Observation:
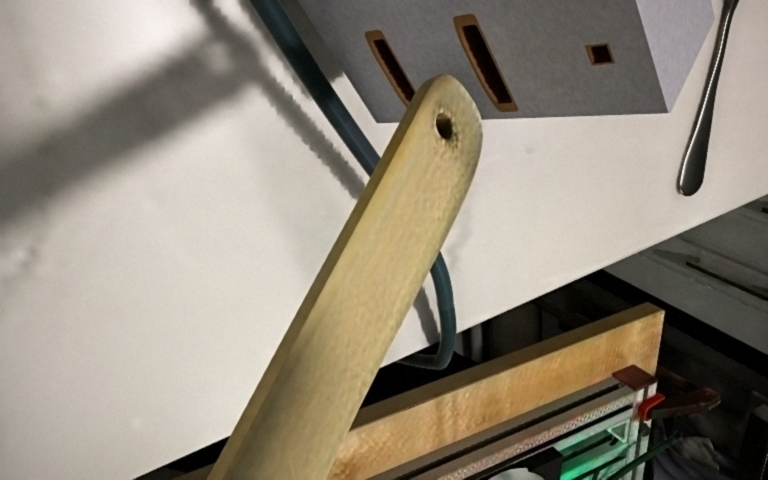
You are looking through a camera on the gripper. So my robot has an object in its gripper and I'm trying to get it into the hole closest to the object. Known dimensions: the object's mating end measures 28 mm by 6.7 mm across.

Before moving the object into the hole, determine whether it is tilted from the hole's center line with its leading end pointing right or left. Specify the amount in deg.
6 degrees left

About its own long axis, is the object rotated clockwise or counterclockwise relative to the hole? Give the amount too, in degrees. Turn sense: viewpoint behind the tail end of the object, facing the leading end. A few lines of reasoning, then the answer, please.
Across its leading end, its midline runs from (449, 77) to (474, 115)
Matched to the hole, that would run from (452, 76) to (472, 116)
So it's rolled about 7° counterclockwise
Answer: 7 degrees counterclockwise

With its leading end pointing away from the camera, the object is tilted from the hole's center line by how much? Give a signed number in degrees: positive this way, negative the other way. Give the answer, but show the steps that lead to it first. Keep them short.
Leading end at (462, 96)
50 mm back along its center line: (400, 223)
If it were straight, that would be at (374, 225)
The difference has a component of 13.4 px toward the camera
At about 1.74 px/mm, that's 13.4 / 1.74 = 7.7 mm
Its tail end leans asin(7.7 / 50) = 9° that way, so its leading end points away from the camera
Answer: 9

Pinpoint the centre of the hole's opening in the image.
(485, 66)

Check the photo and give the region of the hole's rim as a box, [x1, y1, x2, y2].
[459, 24, 511, 103]

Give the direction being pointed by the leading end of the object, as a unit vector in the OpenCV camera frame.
[0.37, -0.75, 0.55]

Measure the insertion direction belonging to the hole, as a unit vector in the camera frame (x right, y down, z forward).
[0.50, -0.75, 0.42]

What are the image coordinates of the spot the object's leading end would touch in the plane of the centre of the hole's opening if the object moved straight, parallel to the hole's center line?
(483, 66)

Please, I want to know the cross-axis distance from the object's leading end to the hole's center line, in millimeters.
0.7
